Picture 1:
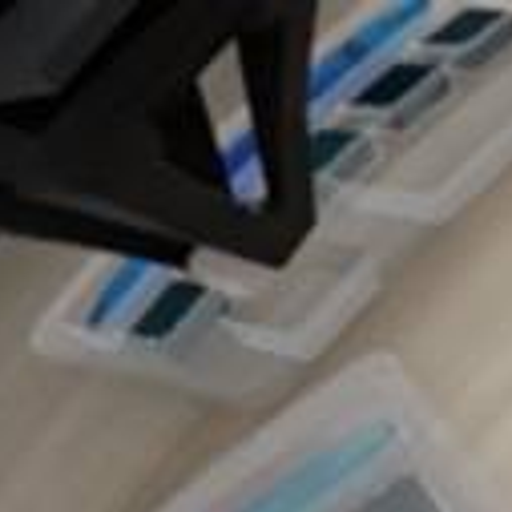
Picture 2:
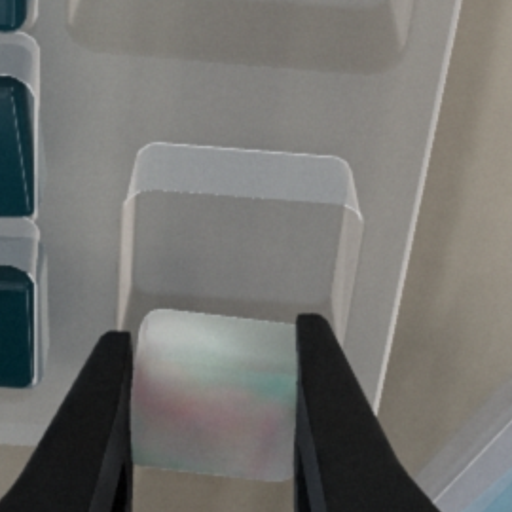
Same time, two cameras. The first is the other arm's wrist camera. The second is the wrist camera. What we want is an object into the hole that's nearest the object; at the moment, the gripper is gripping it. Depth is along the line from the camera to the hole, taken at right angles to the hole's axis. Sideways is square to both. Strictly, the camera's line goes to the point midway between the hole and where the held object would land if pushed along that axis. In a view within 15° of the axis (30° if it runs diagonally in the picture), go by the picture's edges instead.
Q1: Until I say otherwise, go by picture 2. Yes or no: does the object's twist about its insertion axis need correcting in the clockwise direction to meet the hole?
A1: No
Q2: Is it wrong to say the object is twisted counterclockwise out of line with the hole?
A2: Yes
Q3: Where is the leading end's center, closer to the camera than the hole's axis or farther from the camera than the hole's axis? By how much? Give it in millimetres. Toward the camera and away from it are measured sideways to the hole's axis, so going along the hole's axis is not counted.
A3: Farther, 3.7 mm
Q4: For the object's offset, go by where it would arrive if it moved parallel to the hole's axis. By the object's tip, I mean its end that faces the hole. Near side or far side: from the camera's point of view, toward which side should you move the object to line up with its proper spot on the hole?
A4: Near side
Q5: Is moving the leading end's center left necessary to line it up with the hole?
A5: No
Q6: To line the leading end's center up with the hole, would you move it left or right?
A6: Right
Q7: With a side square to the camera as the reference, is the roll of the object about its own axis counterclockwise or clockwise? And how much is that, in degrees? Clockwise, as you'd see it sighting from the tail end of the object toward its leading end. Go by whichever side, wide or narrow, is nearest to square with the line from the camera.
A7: Clockwise, 8°
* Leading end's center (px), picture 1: (256, 264)
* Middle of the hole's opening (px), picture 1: (290, 282)
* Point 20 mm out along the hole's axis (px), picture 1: (253, 227)
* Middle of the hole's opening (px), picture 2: (236, 286)
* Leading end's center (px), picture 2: (221, 367)
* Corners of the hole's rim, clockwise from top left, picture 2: (123, 189), (368, 209), (338, 374), (114, 357)
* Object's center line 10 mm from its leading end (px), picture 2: (220, 427)
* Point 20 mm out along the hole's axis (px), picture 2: (234, 400)
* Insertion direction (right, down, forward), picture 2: [0.01, -0.61, 0.79]
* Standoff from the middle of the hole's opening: 10.7 mm
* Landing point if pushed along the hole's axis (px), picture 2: (223, 308)
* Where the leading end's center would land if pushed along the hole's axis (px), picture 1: (276, 293)
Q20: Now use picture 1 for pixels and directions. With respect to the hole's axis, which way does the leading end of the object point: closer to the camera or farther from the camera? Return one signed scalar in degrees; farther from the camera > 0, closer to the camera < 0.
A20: 0
